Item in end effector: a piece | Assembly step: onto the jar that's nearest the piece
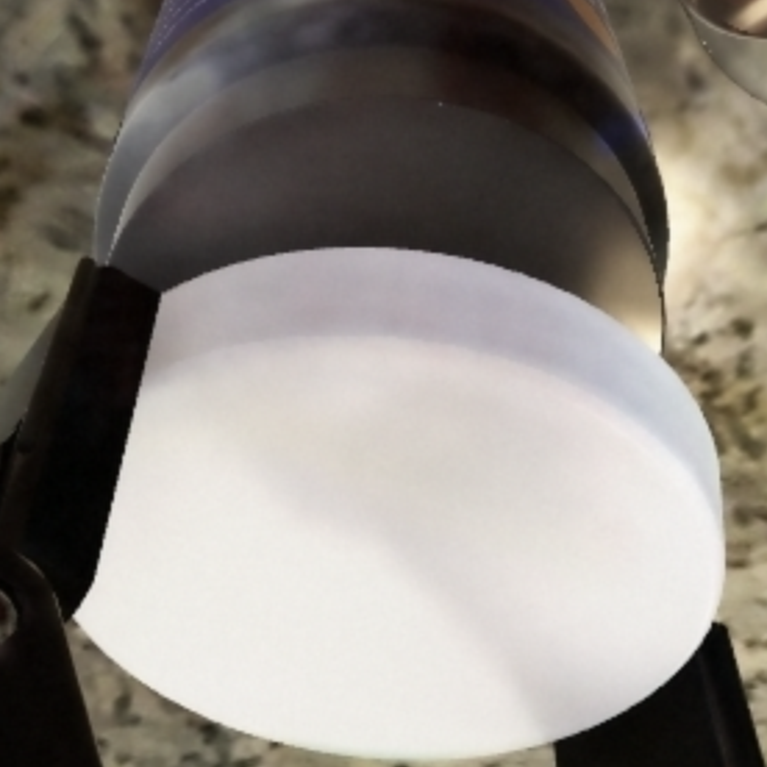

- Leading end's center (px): [385, 493]
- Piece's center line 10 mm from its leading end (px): [375, 575]
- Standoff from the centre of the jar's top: 8.7 mm
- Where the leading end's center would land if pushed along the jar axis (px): [384, 437]
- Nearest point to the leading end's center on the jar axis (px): [382, 411]
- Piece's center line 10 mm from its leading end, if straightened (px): [386, 566]
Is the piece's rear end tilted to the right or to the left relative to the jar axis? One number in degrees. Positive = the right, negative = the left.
-6.6
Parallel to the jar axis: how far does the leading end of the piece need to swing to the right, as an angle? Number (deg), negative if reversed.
-6.6
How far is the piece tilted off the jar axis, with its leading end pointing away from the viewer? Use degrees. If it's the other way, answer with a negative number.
-7.0
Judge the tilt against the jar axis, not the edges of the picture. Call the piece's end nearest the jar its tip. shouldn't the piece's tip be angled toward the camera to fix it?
no
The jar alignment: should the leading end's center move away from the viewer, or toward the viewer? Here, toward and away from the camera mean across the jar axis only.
Toward
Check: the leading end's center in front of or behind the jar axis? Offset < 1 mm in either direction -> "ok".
Behind
